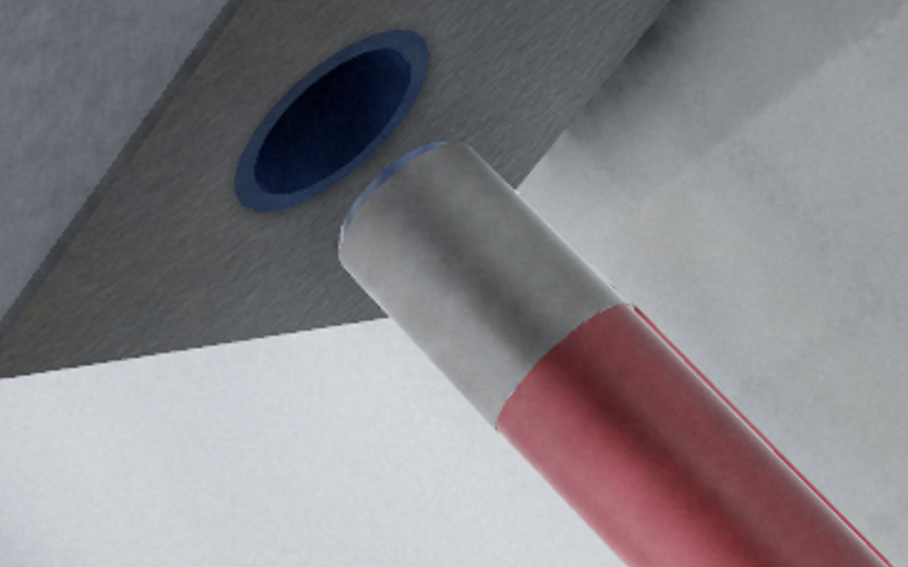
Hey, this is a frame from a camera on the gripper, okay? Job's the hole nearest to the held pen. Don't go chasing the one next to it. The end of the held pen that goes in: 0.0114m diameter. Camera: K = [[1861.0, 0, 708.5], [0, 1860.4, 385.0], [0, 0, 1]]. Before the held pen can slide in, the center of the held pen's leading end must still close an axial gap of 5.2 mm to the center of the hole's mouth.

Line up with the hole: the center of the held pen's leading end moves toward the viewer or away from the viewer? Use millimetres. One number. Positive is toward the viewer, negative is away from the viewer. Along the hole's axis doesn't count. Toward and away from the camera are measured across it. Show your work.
Leading end at (396, 196), hole at (334, 122)
Gap along the axis ≈ 5.2 mm
Pushed straight in, it lands at (344, 140)
Its miss has a component of 19.6 px away from the viewer
Scale that way ≈ 6.48 px/mm
Offset = 19.6 / 6.48 = 3.0 mm
Answer: +3.0
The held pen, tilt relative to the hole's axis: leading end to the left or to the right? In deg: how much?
Left, 1°
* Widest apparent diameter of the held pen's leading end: 174 px
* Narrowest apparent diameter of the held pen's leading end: 65 px
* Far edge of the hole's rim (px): (361, 152)
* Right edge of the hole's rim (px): (407, 56)
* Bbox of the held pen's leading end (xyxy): [328, 131, 462, 259]
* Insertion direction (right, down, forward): [-0.68, -0.71, 0.19]
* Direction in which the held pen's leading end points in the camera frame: [-0.69, -0.70, 0.18]
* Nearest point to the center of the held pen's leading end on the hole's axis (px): (387, 179)
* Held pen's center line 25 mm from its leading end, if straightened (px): (656, 475)
